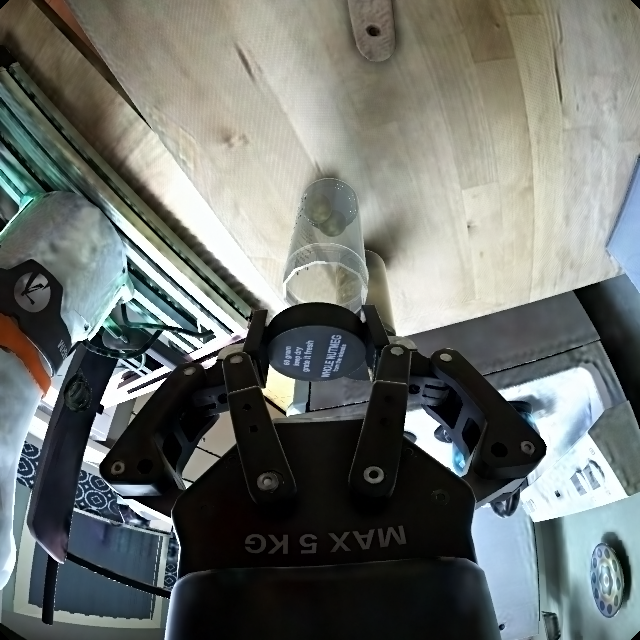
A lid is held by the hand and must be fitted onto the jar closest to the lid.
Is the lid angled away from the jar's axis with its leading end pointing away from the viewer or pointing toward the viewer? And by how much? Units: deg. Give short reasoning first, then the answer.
If it were straight, the lid would be seen about 52° from end-on
It's seen about 53° from end-on
Its rear end leans 53 - 52 = 1° away from the viewer, so its leading end points toward the viewer
So: 1 degree toward
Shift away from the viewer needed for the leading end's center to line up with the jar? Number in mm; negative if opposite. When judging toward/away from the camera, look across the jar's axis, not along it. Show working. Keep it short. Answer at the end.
Leading end at (316, 335), jar at (325, 294)
Gap along the axis ≈ 16.4 mm
Pushed straight on, it lands at (317, 312)
Its miss has a component of 17.7 px away from the viewer
Scale that way ≈ 1.31 px/mm
Offset = 17.7 / 1.31 = 13.5 mm
So: -13.5
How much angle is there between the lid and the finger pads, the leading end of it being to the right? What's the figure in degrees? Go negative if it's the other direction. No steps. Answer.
1
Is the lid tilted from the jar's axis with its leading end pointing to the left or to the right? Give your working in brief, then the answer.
Leading end at (316, 335)
10 mm back along its center line: (316, 351)
If it were straight, that would be at (315, 351)
The difference has a component of 1.3 px to the right
At about 2.03 px/mm, that's 1.3 / 2.03 = 0.6 mm
Its rear end leans asin(0.6 / 10) = 3° that way, so its leading end points to the left
So: Left
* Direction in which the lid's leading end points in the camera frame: [-0.03, -0.76, 0.65]
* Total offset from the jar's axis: 14.0 mm
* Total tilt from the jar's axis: 4 degrees
